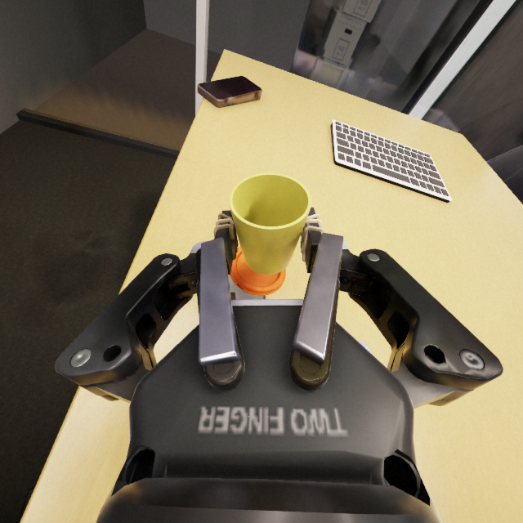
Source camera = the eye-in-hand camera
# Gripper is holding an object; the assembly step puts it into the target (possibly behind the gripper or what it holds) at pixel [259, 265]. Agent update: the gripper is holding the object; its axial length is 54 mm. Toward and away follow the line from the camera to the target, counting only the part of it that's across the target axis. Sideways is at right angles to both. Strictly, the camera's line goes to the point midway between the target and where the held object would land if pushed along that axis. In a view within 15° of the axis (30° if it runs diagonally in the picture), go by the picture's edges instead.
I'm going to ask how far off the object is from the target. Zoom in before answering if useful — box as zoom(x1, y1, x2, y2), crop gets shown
zoom(180, 170, 340, 330)
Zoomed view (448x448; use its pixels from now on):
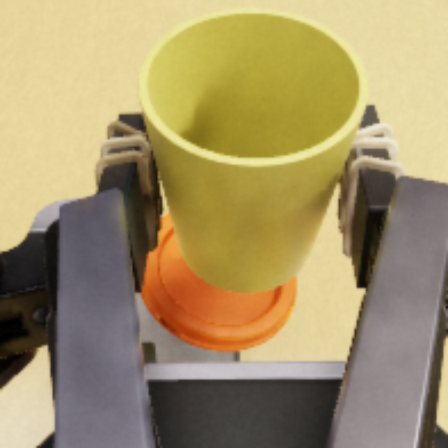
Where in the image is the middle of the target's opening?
(222, 266)
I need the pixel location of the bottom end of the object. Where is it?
(245, 236)
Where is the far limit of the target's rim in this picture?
(245, 221)
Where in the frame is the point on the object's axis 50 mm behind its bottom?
(252, 93)
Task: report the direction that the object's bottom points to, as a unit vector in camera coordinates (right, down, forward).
[-0.01, 0.55, 0.84]
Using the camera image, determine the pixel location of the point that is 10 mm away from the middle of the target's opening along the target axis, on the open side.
(230, 249)
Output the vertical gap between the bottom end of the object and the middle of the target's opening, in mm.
26 mm
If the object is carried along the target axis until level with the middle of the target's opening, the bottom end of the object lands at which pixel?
(221, 282)
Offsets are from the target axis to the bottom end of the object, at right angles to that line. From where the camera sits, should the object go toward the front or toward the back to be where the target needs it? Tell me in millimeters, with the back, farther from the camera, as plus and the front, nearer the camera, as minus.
+6 mm
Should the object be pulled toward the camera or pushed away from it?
pushed
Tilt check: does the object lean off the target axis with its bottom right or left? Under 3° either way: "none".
Right
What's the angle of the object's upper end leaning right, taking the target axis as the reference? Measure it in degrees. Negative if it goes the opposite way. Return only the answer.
-14
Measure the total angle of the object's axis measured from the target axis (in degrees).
14°
